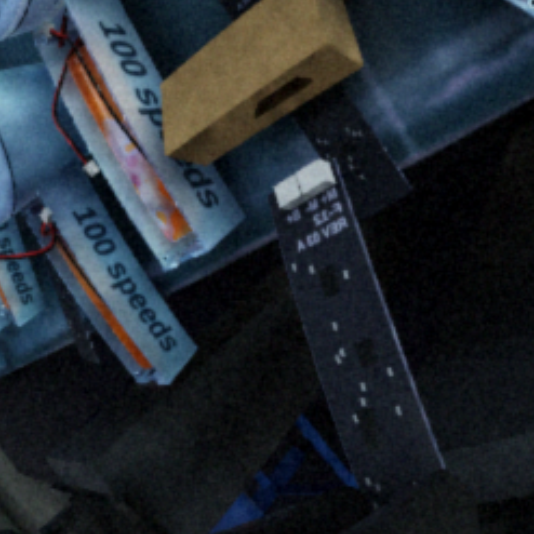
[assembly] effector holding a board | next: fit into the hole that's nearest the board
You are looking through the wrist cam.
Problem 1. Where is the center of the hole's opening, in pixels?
x=277, y=97

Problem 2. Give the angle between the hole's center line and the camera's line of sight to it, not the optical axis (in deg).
58

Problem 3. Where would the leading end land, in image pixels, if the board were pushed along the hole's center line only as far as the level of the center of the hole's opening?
x=274, y=84

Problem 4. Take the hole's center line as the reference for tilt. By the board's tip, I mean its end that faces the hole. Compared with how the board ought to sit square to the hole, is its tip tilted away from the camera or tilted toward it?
Away from the camera

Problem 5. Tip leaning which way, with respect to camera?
Away from the camera.

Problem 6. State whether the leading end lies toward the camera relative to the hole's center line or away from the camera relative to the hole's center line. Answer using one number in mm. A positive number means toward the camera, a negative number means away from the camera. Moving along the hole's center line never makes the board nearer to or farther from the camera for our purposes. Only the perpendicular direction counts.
+6.0

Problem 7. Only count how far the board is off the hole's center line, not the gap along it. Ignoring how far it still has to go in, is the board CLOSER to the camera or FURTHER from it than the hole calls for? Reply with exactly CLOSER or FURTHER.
CLOSER

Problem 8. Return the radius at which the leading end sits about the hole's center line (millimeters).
6.0
